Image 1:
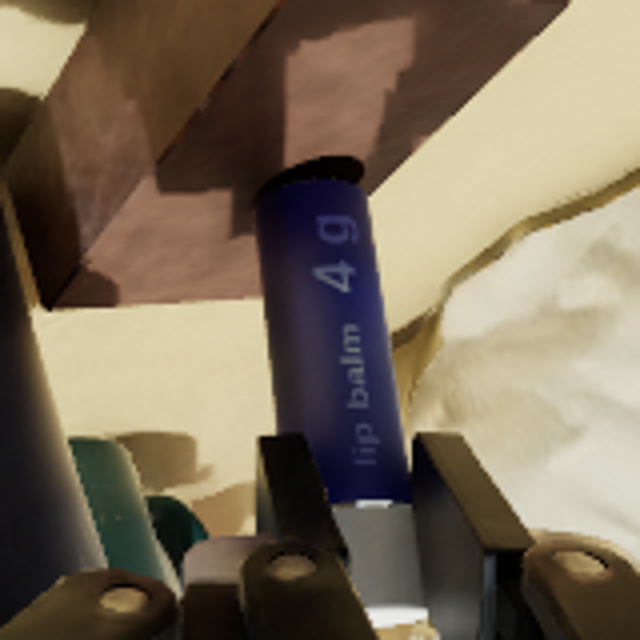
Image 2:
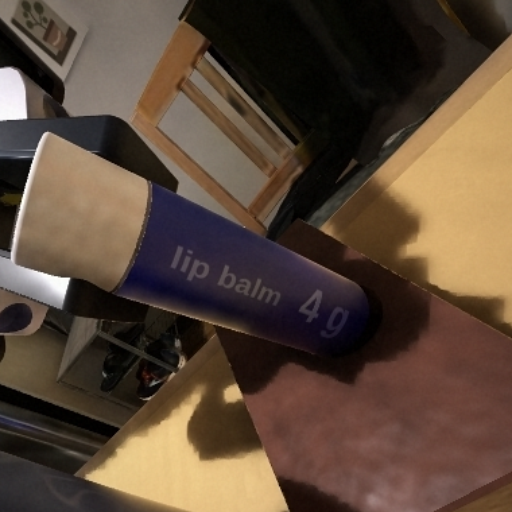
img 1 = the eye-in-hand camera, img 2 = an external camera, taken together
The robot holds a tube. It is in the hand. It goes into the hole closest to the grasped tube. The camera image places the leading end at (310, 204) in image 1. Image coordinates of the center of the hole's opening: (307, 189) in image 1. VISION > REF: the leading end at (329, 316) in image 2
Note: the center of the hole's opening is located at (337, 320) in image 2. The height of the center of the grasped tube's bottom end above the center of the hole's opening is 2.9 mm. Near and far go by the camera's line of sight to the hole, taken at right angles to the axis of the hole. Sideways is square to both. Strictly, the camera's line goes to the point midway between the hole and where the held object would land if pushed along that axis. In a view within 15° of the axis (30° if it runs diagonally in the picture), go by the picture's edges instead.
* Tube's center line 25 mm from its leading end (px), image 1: (328, 345)
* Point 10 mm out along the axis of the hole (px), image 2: (313, 300)
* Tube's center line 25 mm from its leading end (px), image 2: (250, 286)
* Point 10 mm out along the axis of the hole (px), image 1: (328, 240)
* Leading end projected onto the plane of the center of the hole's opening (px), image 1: (304, 189)
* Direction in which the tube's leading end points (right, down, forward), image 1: [-0.05, -0.91, 0.40]

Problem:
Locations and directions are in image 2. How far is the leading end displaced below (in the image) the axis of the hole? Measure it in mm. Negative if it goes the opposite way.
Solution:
+0.6
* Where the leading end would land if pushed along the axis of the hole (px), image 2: (335, 322)

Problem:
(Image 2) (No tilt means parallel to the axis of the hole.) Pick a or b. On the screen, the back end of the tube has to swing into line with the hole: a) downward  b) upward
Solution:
b

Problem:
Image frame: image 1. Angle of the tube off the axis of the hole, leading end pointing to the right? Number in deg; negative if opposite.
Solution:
+13
